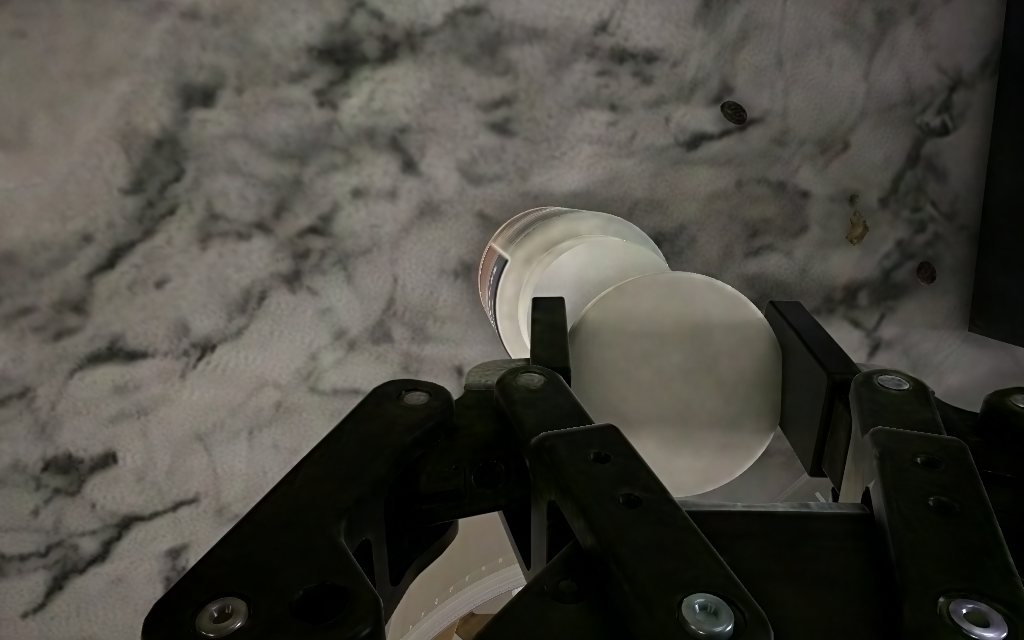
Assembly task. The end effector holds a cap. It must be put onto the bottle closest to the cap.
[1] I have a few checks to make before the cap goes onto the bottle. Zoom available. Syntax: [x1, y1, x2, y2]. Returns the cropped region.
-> [420, 150, 780, 510]
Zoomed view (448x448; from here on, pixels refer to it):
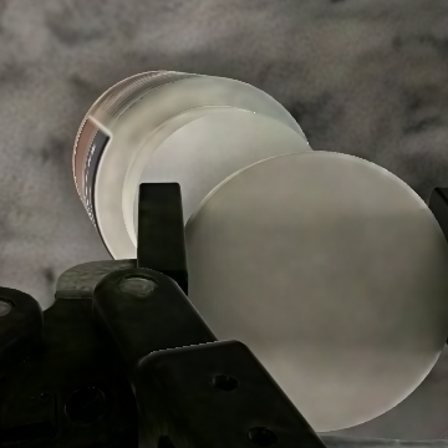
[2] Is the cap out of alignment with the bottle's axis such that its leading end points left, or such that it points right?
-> Right
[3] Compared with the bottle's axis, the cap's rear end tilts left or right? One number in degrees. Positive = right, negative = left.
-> -7
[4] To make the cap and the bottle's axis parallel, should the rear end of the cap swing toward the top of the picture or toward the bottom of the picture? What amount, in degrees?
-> Down, 8 degrees
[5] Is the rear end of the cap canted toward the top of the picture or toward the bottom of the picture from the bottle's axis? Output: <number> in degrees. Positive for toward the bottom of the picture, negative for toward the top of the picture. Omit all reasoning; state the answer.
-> -8
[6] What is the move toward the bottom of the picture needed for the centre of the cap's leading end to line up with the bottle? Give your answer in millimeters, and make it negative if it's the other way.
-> -8.5
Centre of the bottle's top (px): (232, 211)
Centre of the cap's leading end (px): (303, 285)
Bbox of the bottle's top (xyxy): [132, 110, 330, 309]
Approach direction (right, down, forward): [-0.11, -0.17, 0.98]
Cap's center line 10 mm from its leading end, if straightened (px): (321, 300)
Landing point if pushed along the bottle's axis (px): (261, 252)
